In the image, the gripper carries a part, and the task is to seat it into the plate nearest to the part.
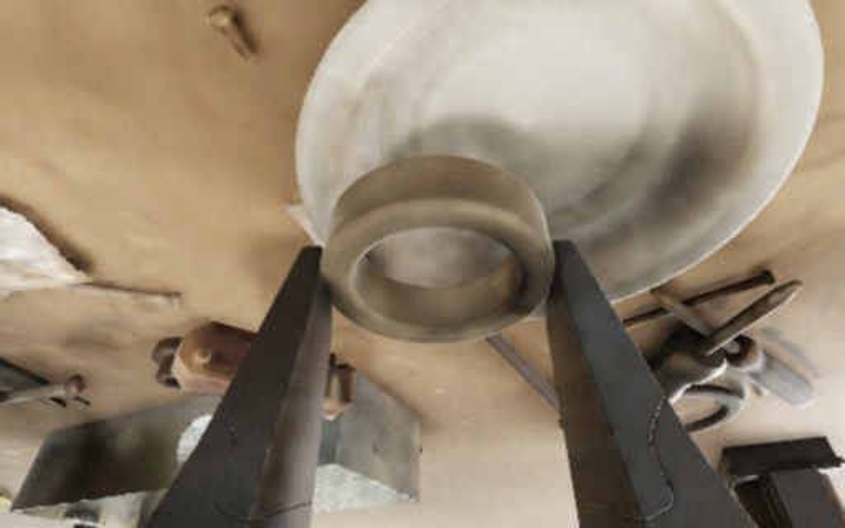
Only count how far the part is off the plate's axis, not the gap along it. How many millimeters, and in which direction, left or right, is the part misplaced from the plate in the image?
24 mm, left
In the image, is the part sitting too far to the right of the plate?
No
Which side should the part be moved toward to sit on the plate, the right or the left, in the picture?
right
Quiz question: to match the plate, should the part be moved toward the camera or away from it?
Toward it
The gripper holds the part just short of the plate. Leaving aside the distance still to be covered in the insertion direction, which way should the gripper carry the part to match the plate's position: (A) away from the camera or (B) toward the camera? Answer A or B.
B
